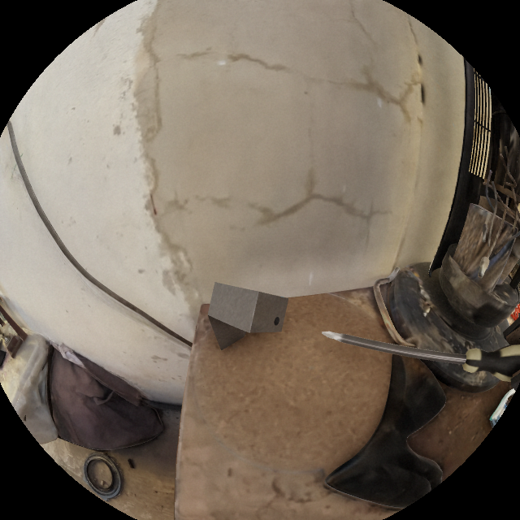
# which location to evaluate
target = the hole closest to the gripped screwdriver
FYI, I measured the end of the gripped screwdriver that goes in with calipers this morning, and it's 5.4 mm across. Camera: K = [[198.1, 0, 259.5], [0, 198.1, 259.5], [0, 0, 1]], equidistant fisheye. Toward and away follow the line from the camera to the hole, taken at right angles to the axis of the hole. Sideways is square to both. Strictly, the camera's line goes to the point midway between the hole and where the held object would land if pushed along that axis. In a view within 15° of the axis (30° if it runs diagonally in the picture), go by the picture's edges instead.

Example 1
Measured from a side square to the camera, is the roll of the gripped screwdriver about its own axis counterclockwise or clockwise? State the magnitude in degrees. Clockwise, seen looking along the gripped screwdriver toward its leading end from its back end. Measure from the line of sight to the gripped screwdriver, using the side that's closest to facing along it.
Unclear from this view: somewhere between 30 degrees clockwise and 24 degrees counterclockwise. I'd look again from closer, or from another side.

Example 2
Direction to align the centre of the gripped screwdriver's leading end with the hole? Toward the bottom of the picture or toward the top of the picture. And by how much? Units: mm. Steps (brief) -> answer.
Leading end at (322, 332), hole at (276, 321)
Gap along the axis ≈ 36.8 mm
Pushed straight in, it lands at (275, 320)
Its miss has a component of 0.4 px toward the top of the picture
Scale that way ≈ 1.36 px/mm
Offset = 0.4 / 1.36 = 0.3 mm
Final answer: down, 0.3 mm

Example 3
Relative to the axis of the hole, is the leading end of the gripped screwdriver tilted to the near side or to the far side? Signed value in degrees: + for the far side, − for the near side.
-1
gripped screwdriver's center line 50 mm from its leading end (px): (400, 350)
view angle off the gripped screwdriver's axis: 71 degrees
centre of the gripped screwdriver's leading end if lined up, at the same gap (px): (322, 333)
